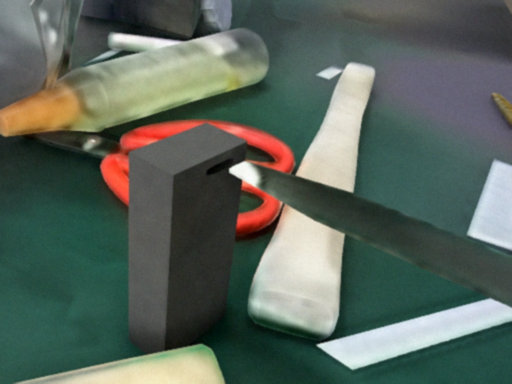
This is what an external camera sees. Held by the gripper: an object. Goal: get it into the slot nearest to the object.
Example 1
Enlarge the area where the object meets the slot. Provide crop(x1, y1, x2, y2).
crop(170, 90, 340, 260)
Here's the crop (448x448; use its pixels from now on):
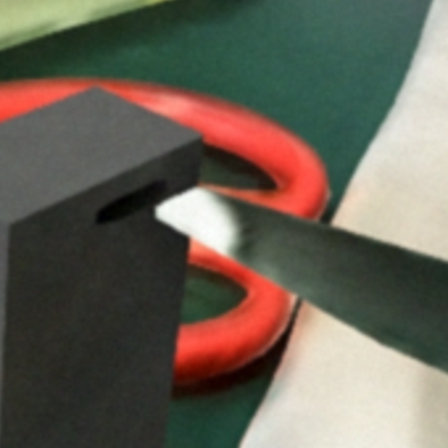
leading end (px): [178, 201]
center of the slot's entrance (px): [132, 203]
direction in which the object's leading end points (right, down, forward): [-0.79, -0.35, 0.50]
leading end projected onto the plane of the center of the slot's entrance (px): [159, 192]
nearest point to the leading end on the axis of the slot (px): [150, 212]

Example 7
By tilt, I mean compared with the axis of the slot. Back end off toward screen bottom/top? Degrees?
Toward screen top, 2.4°

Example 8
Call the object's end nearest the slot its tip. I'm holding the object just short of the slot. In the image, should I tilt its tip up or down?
Up

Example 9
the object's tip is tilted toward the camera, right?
no

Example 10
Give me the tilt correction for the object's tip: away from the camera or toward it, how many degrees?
Toward the camera, 1.9°

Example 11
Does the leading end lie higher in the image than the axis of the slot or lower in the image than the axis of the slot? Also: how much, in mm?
higher, 2.5 mm

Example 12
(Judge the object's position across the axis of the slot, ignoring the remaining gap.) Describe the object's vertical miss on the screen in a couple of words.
Too far up

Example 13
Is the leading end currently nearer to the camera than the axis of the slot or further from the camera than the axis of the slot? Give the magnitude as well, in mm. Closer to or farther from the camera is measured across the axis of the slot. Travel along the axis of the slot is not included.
further, 4.4 mm
